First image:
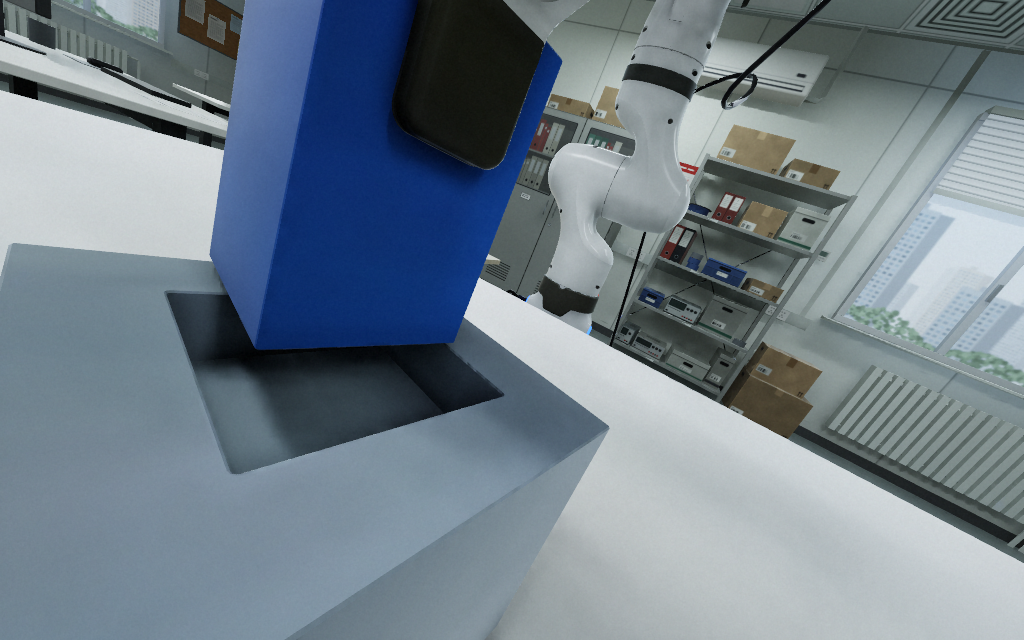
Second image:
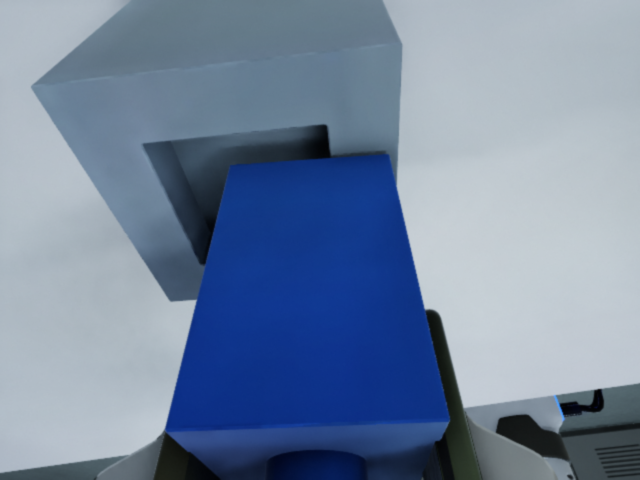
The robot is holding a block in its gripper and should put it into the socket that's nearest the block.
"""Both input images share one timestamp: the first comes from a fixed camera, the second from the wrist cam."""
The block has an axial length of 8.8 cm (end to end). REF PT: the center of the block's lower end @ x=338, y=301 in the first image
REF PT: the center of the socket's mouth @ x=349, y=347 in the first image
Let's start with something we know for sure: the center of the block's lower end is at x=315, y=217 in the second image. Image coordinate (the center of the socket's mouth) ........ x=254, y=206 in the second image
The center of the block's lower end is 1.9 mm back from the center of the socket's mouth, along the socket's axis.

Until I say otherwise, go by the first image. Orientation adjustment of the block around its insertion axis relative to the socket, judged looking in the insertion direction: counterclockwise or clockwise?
counterclockwise

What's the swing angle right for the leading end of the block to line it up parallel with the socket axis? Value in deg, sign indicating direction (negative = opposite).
1

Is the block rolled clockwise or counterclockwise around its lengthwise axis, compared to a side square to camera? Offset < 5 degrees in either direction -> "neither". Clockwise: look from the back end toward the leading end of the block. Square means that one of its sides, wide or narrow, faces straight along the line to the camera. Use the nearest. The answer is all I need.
counterclockwise

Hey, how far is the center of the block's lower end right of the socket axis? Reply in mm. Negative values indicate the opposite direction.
-4.7

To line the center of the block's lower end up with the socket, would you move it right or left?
right

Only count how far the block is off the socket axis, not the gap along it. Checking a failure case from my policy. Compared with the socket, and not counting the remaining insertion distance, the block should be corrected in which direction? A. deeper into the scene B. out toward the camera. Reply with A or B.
B

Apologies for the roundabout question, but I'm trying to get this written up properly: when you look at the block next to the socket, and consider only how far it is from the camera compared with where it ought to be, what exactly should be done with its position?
Move it closer to the camera
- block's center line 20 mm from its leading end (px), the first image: x=358, y=227
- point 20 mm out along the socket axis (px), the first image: x=372, y=261
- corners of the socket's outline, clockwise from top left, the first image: x=163, y=290, x=393, y=299, x=505, y=395, x=230, y=475
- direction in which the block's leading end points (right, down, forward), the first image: [-0.38, 0.88, 0.28]
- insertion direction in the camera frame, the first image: [-0.37, 0.88, 0.30]
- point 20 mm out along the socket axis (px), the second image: x=246, y=253
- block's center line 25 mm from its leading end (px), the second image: x=315, y=280
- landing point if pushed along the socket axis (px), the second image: x=315, y=213
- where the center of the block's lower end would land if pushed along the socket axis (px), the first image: x=336, y=308

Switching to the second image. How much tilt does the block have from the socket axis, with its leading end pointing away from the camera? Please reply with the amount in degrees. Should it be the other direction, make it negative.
-1
